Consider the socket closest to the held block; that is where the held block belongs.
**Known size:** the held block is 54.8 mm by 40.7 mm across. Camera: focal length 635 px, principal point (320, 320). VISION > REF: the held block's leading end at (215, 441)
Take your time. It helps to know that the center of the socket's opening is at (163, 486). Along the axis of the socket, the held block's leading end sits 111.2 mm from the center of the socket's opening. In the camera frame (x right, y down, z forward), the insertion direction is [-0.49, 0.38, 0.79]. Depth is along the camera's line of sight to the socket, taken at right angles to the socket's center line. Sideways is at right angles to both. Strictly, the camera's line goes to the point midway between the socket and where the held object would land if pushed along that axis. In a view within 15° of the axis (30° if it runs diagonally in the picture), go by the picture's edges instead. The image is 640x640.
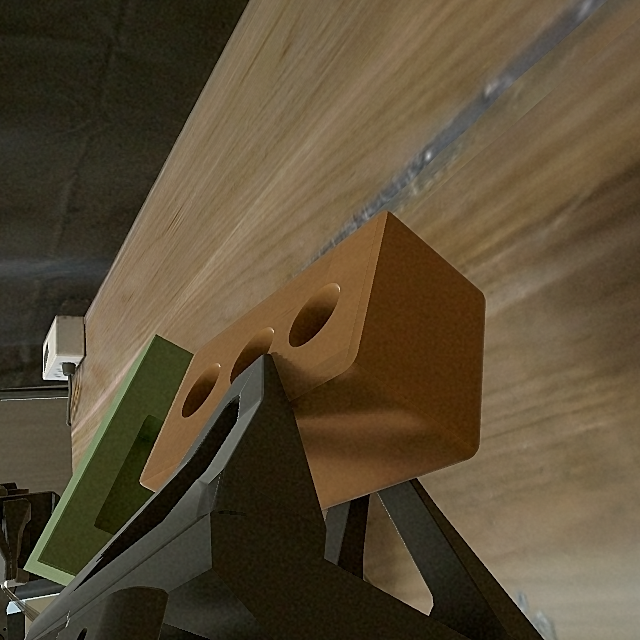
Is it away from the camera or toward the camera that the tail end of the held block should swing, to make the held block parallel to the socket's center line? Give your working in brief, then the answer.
If it were straight, the held block would be seen about 24° from end-on
It's seen about 36° from end-on
Its tail end leans 36 - 24 = 12° away from the camera, so its leading end points toward the camera
=> Toward
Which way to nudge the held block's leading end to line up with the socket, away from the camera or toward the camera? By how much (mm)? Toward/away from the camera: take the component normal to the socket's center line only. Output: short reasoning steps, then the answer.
Leading end at (215, 441), socket at (163, 486)
Gap along the axis ≈ 111.2 mm
Pushed straight in, it lands at (132, 494)
Its miss has a component of 30.9 px toward the camera
Scale that way ≈ 2.07 px/mm
Offset = 30.9 / 2.07 = 14.9 mm
=> 14.9 mm away
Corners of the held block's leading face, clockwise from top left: (193, 353), (278, 408), (239, 538), (136, 483)
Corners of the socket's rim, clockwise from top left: (147, 413), (225, 451), (180, 563), (92, 526)
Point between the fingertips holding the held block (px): (311, 405)
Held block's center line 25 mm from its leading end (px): (256, 419)
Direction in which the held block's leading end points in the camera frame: [-0.64, 0.41, 0.65]
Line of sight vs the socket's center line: 19°
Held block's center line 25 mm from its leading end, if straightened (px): (244, 423)
